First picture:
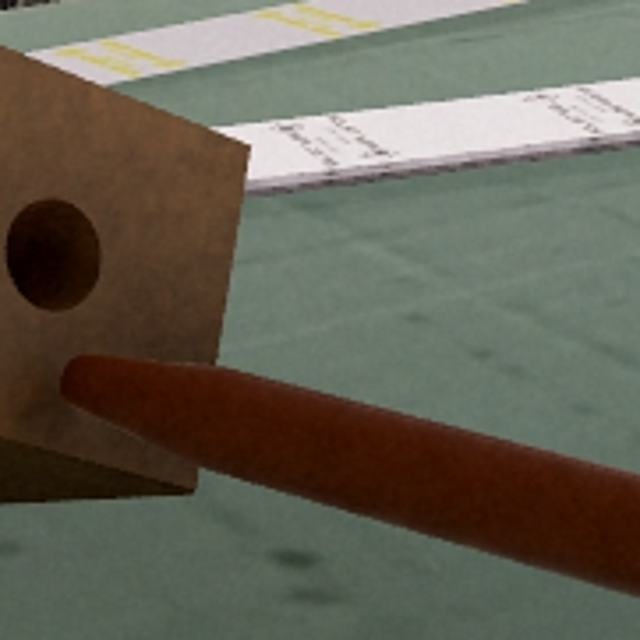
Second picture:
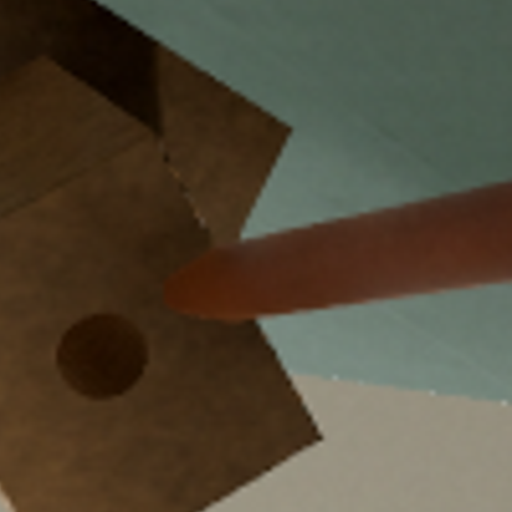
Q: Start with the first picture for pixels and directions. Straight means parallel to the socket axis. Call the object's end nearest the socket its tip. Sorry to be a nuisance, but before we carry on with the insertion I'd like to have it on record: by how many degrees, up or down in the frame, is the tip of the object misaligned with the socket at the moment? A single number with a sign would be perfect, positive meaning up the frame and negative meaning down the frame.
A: +15.5°

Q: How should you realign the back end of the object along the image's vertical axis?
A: Tilt it up

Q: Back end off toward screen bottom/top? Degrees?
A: Toward screen bottom, 15.5°

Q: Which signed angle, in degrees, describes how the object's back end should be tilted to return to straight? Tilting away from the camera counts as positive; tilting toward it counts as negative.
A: -6.3°

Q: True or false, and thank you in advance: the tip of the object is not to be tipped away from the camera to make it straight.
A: False

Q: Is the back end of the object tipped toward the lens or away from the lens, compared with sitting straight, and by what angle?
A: Away from the lens, 6.3°

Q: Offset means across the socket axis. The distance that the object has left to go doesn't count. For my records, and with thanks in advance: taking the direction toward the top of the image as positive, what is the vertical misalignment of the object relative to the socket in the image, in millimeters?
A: -8.5 mm

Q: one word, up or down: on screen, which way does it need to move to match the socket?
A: up

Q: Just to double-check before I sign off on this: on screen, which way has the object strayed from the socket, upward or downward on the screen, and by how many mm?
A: Downward, 8.5 mm

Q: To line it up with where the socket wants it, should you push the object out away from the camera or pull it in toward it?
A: Push out

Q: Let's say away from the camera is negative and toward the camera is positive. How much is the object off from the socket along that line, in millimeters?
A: +0.8 mm

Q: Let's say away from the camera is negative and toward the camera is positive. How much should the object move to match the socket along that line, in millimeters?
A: -0.8 mm
